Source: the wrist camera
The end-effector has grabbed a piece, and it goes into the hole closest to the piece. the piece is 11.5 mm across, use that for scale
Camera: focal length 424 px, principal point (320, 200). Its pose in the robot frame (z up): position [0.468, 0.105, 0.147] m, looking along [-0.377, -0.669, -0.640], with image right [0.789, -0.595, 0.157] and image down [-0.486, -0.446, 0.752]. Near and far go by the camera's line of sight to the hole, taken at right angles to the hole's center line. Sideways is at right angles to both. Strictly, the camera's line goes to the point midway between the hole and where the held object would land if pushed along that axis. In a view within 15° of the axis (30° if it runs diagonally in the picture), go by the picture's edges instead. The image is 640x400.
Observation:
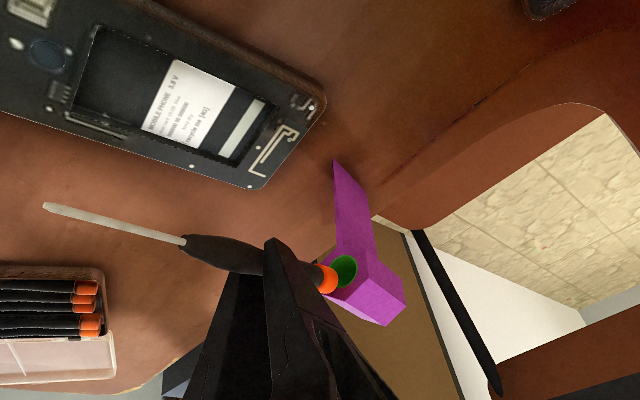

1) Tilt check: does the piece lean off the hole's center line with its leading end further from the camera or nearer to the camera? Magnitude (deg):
Further, 12 degrees
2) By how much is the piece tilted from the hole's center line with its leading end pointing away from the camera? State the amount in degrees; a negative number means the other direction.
12
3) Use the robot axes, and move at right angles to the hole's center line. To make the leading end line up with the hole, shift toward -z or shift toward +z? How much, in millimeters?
-z, 3.3 mm
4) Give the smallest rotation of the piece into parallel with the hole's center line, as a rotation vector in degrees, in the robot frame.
[-14, 1, 1]
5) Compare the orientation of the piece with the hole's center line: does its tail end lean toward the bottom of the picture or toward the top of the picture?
Down
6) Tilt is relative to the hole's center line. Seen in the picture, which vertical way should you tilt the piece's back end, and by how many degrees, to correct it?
Up, 8°
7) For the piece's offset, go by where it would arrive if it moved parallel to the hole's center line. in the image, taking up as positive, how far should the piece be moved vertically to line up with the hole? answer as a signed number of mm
+7.0 mm
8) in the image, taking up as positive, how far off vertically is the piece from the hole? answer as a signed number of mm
-7.0 mm
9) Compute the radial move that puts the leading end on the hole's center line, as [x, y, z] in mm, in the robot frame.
[6.3, -0.4, -3.3]
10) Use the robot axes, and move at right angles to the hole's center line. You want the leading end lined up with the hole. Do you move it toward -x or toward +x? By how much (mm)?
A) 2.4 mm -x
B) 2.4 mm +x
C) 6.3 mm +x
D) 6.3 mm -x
C
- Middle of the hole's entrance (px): (342, 271)
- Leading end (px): (327, 280)
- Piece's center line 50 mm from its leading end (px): (259, 262)
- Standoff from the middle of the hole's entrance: 3.4 mm
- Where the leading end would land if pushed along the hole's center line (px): (331, 283)
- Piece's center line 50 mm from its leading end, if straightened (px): (253, 232)
